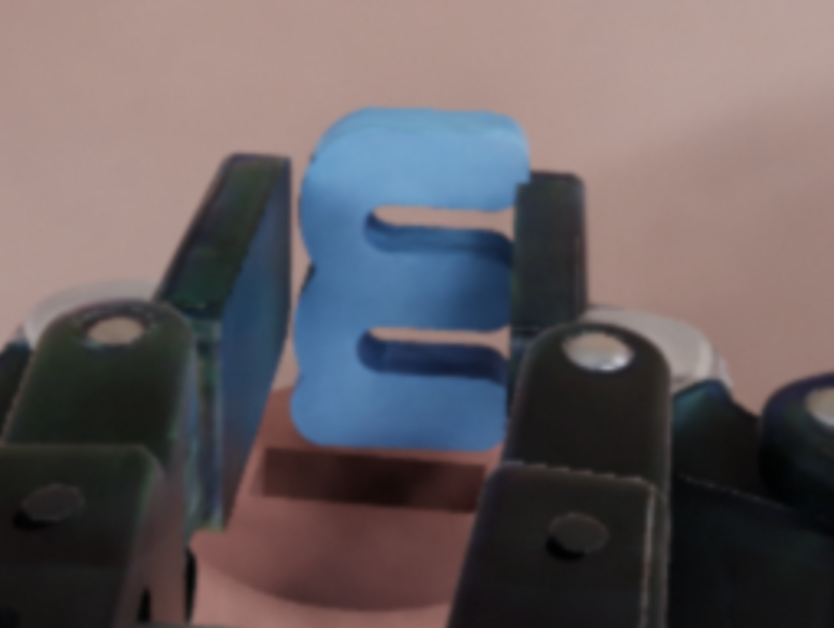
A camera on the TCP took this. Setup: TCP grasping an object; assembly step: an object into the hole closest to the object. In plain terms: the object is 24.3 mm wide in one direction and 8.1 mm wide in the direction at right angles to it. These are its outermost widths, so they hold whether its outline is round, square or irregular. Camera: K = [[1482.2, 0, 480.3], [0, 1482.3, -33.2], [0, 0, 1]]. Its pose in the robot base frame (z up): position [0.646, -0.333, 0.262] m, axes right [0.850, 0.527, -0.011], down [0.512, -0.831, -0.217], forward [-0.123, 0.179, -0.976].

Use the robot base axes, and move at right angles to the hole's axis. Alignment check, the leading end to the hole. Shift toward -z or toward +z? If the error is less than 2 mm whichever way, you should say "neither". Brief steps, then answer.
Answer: Move to the right ≈ -3.0 mm, along [0.87, 0.49, -0.07]
Move further from the camera ≈ 1.6 mm, along [-0.27, 0.35, -0.90]
z: -3.0 × -0.07 + 1.6 × -0.9 = -1.2 mm
So: neither
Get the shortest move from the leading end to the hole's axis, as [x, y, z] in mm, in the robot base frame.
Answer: [-3.0, -0.9, -1.2]
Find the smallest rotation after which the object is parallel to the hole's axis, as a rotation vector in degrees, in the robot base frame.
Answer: [1, 1, 0]
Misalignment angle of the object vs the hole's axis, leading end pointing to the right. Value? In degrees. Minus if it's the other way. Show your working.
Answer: Leading end at [399, 432]
30 mm back along its center line: [416, 176]
If it were straight, that would be at [414, 179]
The difference has a component of 2.3 px to the right
At about 9.39 px/mm, that's 2.3 / 9.39 = 0.2 mm
Its back end leans asin(0.2 / 30) = 0° that way
So: 0
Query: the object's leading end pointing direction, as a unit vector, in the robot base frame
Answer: [0.41, -0.81, -0.41]
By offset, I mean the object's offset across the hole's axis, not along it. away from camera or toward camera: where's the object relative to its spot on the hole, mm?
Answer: toward camera, 1.6 mm
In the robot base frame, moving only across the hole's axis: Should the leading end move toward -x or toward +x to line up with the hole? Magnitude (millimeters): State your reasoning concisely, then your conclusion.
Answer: Move to the right ≈ -3.0 mm, along [0.87, 0.49, -0.07]
Move further from the camera ≈ 1.6 mm, along [-0.27, 0.35, -0.90]
x: -3.0 × 0.87 + 1.6 × -0.27 = -3.0 mm
So: -x, 3.0 mm
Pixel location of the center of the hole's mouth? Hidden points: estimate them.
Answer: [370, 479]
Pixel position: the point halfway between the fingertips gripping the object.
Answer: [412, 256]
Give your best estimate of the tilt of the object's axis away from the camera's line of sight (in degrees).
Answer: 61 deg
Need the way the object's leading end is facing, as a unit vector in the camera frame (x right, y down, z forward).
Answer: [-0.07, 0.98, 0.21]
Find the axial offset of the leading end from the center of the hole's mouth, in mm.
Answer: 7.0 mm
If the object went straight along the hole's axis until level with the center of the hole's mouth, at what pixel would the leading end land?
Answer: [396, 488]
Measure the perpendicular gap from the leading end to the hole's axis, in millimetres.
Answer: 3.4 mm
